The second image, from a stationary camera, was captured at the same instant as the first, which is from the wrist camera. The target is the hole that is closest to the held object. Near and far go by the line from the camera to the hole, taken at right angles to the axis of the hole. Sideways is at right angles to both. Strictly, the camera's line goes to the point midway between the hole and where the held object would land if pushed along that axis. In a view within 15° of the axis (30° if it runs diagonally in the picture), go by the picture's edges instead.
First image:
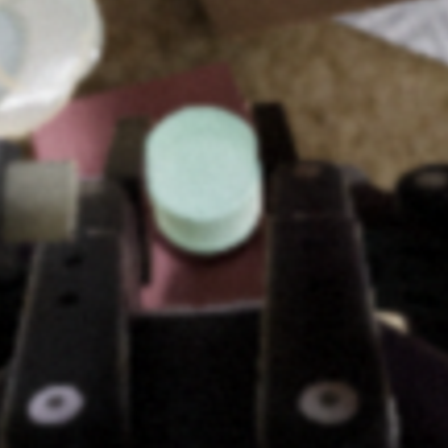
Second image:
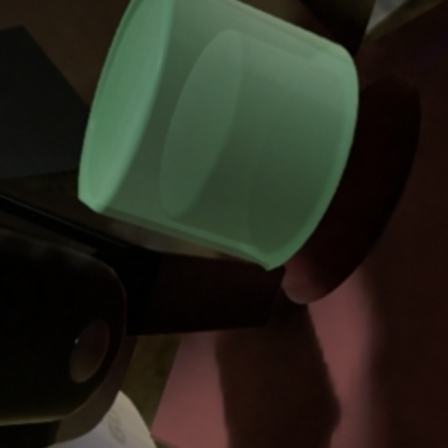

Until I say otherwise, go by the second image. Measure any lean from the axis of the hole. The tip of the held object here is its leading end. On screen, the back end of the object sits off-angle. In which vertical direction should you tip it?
Up
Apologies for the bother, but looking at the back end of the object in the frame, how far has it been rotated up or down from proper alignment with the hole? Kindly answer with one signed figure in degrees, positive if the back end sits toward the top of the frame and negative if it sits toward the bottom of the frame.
-4°
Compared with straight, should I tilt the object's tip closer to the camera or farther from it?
Closer to the camera.
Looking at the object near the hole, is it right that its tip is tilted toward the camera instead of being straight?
No
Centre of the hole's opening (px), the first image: [203, 210]
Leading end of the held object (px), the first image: [206, 198]
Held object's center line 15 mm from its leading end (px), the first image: [202, 171]
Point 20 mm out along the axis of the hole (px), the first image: [204, 169]
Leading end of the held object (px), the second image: [294, 162]
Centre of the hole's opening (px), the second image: [342, 191]
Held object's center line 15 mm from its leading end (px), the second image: [167, 115]
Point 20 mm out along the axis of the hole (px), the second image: [181, 116]
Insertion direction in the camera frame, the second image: [0.89, 0.30, 0.34]
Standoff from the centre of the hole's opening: 6.6 mm
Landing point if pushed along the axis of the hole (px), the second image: [345, 186]
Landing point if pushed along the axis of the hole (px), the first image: [206, 211]
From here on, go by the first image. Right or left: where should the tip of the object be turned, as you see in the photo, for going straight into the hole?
left
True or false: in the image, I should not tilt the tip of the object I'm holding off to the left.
False
